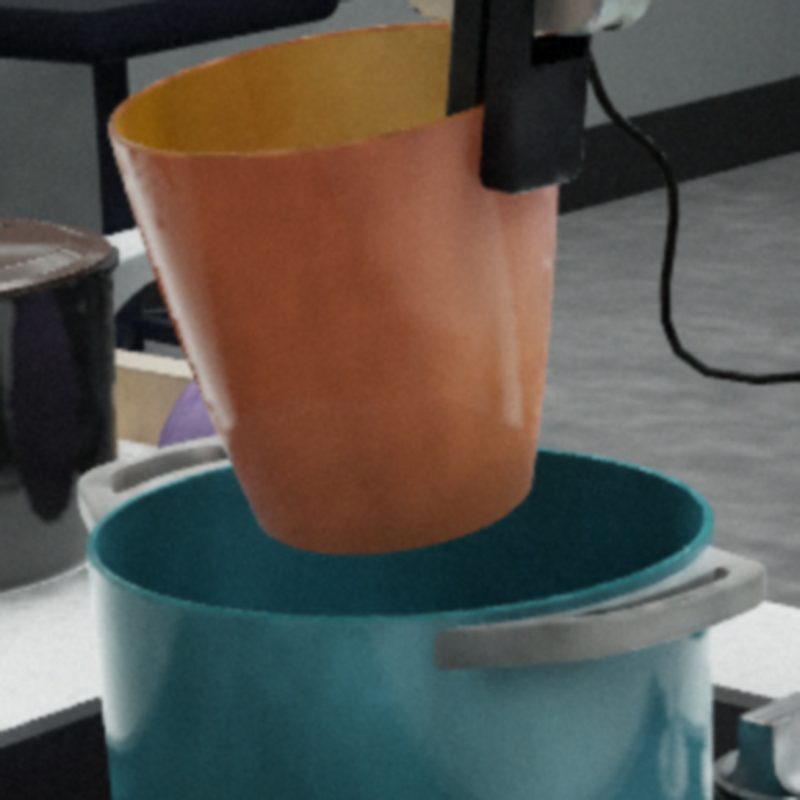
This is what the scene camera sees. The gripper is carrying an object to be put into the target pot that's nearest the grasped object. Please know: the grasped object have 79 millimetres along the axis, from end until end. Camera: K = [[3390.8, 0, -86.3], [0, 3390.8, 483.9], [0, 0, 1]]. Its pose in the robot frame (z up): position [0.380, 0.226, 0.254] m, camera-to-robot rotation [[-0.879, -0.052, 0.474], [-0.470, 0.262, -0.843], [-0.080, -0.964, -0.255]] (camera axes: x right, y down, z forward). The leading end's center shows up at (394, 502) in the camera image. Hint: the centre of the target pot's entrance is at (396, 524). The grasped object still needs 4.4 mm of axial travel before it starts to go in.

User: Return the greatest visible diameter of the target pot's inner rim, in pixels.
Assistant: 608 px
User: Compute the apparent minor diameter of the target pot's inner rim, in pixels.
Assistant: 167 px
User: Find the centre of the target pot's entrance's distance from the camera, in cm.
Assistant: 62.6 cm
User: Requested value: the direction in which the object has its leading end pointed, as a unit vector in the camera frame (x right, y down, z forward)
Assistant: [0.20, 0.92, 0.33]
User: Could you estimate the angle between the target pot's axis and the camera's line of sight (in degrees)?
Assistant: 74°
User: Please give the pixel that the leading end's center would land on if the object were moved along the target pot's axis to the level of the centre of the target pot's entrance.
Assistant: (395, 525)
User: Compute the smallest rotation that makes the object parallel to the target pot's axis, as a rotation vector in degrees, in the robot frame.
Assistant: [7, -4, 0]
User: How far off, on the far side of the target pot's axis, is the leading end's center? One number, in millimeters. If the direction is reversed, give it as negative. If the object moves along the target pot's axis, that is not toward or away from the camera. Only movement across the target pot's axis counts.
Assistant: -0.5
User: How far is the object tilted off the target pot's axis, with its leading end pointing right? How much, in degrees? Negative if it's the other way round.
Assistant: +6
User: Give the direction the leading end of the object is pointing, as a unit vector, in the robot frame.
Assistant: [-0.06, -0.13, -0.99]
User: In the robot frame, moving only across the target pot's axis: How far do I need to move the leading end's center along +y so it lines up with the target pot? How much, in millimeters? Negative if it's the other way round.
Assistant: -0.5
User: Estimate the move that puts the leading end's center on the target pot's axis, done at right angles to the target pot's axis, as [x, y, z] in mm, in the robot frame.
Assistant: [0.1, -0.5, 0.0]
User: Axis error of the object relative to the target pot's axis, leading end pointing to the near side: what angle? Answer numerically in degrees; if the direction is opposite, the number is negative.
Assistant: -6
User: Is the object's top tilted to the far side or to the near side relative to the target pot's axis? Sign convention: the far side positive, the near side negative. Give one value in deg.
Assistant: -6
